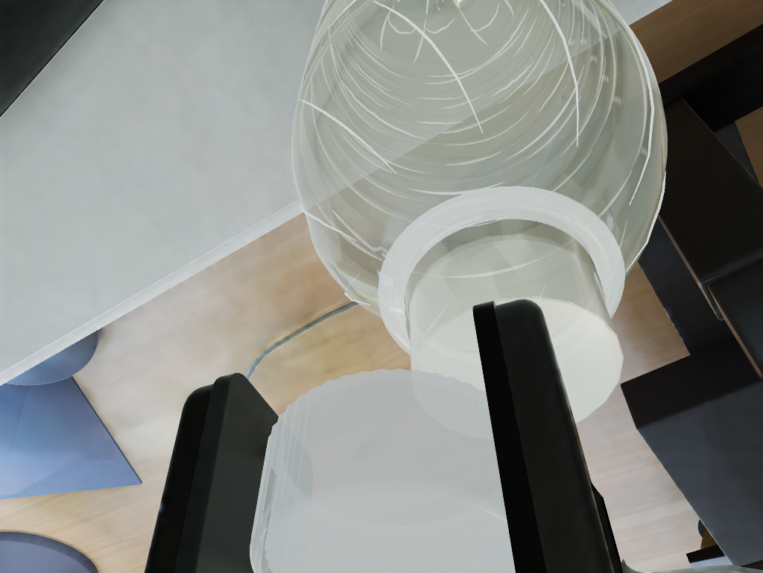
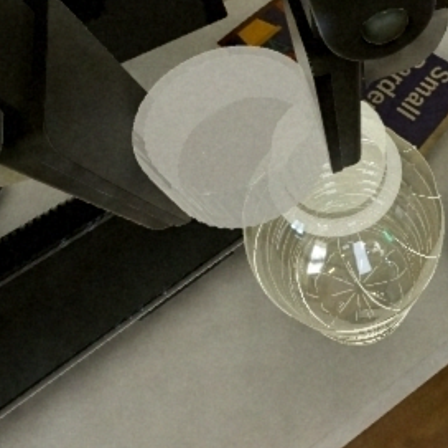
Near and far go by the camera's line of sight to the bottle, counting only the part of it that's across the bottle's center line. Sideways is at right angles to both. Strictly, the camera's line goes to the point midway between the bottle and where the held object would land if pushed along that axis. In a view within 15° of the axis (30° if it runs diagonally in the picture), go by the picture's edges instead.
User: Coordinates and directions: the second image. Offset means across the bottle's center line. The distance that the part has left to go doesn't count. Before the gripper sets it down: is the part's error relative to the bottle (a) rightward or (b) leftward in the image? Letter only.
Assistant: b
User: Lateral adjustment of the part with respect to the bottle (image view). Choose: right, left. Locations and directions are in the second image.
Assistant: Right
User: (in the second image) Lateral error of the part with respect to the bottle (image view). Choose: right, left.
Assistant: Left
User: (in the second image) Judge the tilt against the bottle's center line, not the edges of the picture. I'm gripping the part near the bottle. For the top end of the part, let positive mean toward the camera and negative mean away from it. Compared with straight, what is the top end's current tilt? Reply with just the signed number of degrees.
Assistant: -2
